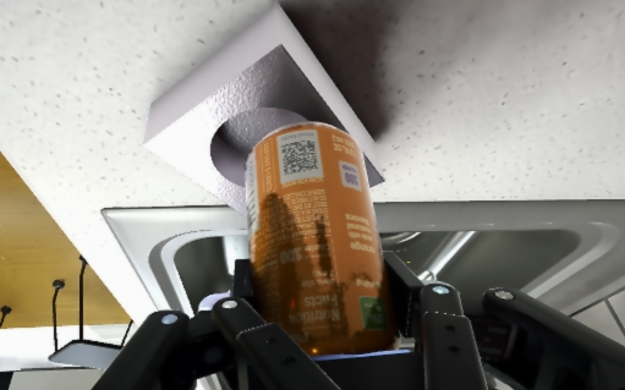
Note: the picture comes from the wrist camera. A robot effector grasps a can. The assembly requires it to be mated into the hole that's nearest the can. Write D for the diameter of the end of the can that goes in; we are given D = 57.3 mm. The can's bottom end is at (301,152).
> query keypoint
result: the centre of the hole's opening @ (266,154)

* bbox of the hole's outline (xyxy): [209, 107, 322, 190]
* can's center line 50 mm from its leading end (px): (313,245)
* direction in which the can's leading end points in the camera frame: [-0.07, -0.91, 0.40]
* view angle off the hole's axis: 45°
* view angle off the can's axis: 54°
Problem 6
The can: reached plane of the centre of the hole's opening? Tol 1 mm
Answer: no
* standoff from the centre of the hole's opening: 13.2 mm
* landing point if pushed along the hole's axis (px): (299,134)
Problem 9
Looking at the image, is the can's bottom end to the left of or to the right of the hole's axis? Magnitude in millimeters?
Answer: right, 18.1 mm
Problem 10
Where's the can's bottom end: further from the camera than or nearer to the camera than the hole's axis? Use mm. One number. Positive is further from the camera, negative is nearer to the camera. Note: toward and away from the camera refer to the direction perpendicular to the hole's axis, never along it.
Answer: -12.1
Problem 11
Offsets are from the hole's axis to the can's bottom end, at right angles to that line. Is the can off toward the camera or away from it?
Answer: toward
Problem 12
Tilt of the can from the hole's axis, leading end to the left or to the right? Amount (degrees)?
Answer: left, 1°
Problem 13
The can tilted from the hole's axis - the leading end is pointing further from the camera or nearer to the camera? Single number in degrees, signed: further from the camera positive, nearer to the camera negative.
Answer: -9
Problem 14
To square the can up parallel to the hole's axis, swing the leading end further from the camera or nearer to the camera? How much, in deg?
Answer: further, 9°
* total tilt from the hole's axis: 9°
